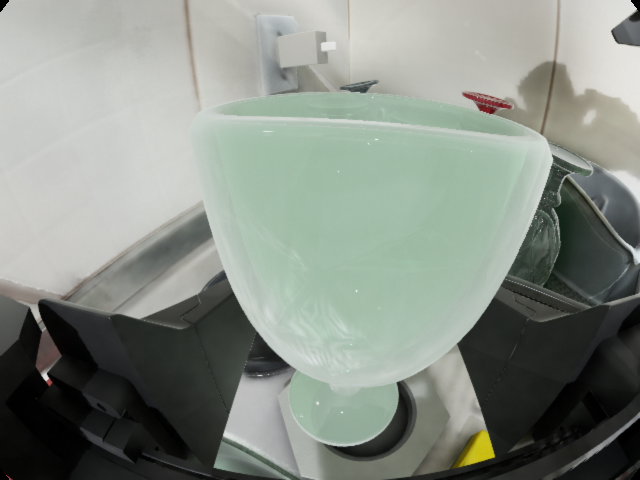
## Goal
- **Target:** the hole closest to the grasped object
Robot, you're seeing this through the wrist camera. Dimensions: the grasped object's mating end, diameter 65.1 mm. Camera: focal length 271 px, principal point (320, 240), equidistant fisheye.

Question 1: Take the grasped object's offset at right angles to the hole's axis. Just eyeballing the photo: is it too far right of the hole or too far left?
It's too far left.

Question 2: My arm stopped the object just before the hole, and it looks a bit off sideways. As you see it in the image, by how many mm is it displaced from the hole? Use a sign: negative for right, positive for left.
+16.0 mm

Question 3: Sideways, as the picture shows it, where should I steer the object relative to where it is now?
Further right

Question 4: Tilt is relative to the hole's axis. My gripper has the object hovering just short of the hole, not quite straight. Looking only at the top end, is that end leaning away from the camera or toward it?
Away from the camera.

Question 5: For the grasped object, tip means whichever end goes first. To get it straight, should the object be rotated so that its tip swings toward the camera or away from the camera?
Away from the camera

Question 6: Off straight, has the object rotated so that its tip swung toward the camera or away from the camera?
Toward the camera
